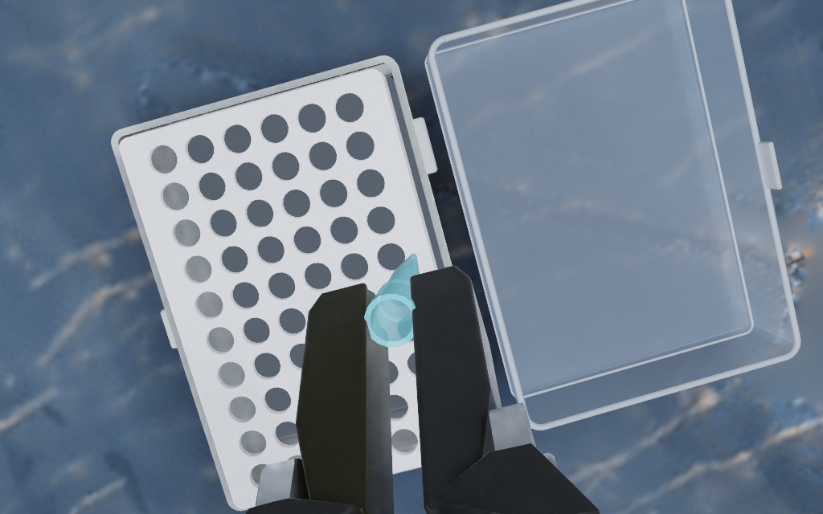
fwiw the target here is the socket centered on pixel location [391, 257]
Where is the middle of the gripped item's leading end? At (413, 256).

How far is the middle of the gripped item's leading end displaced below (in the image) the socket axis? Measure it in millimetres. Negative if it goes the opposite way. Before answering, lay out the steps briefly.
Leading end at (413, 256), socket at (391, 257)
Gap along the axis ≈ 18.9 mm
Pushed straight in, it lands at (415, 245)
Its miss has a component of 12.0 px up in the image
Scale that way ≈ 3.59 px/mm
Offset = 12.0 / 3.59 = 3.3 mm
Final answer: -3.3
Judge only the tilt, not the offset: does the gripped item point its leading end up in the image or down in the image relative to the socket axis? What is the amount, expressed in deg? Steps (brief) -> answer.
Leading end at (413, 256)
50 mm back along its center line: (399, 296)
If it were straight, that would be at (406, 298)
The difference has a component of 2.4 px up in the image
At about 5.08 px/mm, that's 2.4 / 5.08 = 0.5 mm
Its tail end leans asin(0.5 / 50) = 1° that way, so its leading end points down in the image
Final answer: down, 1°
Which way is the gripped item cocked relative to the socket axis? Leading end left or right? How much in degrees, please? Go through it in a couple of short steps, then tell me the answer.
Leading end at (413, 256)
50 mm back along its center line: (399, 296)
If it were straight, that would be at (406, 298)
The difference has a component of 6.6 px left
At about 5.19 px/mm, that's 6.6 / 5.19 = 1.3 mm
Its tail end leans asin(1.3 / 50) = 1° that way, so its leading end points right
Final answer: right, 1°
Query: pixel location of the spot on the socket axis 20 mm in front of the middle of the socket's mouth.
(386, 270)
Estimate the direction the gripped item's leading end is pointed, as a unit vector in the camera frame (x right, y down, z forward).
[0.06, -0.15, 0.99]
